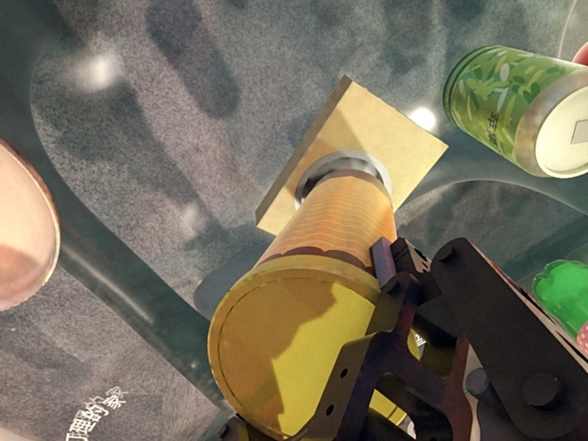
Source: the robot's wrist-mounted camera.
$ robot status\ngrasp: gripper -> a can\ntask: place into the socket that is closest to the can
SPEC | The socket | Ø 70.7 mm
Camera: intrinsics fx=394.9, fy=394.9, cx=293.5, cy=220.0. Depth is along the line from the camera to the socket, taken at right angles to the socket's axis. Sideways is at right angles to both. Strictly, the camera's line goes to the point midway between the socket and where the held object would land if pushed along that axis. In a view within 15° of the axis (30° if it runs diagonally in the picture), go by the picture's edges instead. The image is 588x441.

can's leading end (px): [349, 210]
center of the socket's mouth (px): [343, 196]
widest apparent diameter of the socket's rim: 85 px
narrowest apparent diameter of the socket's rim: 72 px
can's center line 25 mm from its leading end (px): [347, 219]
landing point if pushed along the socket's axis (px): [344, 200]
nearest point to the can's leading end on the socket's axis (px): [348, 206]

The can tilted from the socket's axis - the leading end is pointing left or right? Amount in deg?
10 degrees right

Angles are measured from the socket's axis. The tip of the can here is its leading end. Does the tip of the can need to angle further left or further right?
Further left

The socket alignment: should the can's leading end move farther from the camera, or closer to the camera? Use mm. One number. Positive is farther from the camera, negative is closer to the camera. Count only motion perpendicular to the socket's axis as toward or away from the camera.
-4

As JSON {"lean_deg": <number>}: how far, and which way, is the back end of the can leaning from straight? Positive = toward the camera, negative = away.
{"lean_deg": 22}

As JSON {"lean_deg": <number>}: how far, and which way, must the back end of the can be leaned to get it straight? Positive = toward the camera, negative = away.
{"lean_deg": -22}
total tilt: 24 degrees
